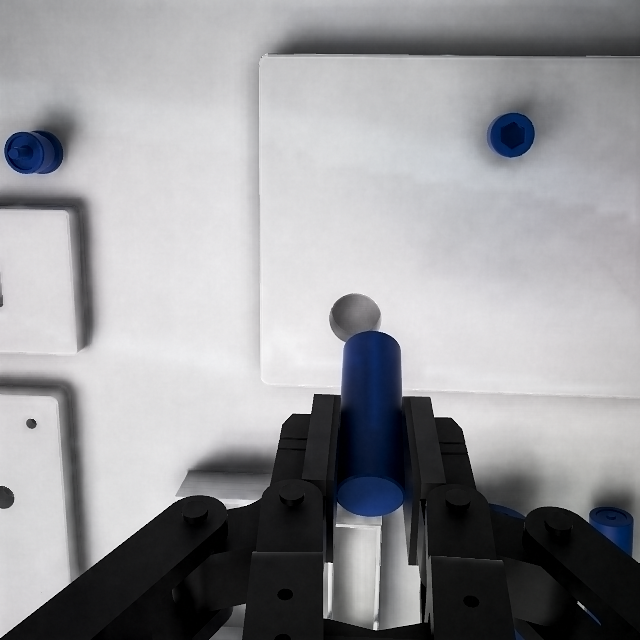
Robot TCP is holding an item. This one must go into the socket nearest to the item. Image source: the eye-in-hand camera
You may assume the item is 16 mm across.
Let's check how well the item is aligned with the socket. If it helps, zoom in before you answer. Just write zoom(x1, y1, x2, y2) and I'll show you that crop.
zoom(200, 250, 510, 560)
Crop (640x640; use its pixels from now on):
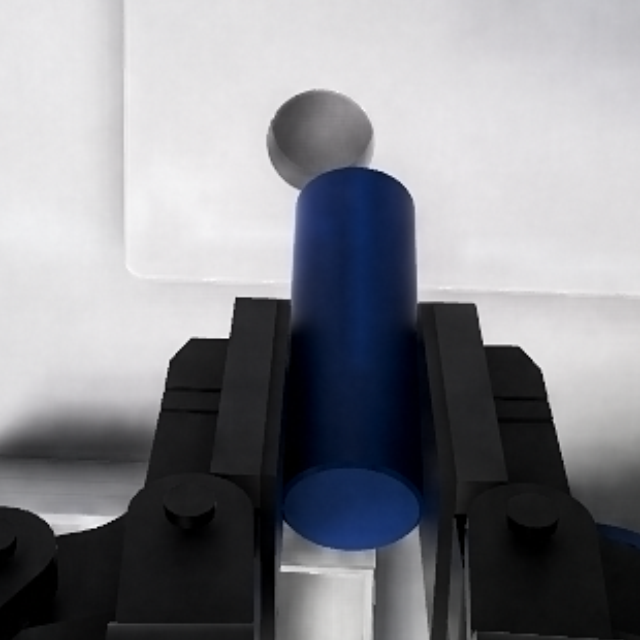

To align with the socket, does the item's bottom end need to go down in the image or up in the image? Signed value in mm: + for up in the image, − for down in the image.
+0.4

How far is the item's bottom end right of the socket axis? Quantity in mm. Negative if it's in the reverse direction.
+5.5

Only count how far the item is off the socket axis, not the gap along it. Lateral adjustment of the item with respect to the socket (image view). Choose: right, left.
Left

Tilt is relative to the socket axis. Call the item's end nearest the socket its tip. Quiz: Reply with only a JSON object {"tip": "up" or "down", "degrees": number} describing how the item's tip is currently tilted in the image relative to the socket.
{"tip": "up", "degrees": 27}

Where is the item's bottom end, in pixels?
(355, 209)

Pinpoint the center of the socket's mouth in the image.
(320, 142)

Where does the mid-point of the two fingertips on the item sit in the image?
(352, 397)

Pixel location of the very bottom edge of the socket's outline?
(320, 194)

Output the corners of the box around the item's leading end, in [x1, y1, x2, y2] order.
[295, 164, 415, 251]

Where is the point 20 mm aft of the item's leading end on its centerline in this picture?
(353, 318)

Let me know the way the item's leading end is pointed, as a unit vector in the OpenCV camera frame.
[0.06, -0.65, 0.76]

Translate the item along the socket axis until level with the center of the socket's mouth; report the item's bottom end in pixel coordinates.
(356, 145)

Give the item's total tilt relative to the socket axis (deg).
27

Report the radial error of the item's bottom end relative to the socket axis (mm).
5.5
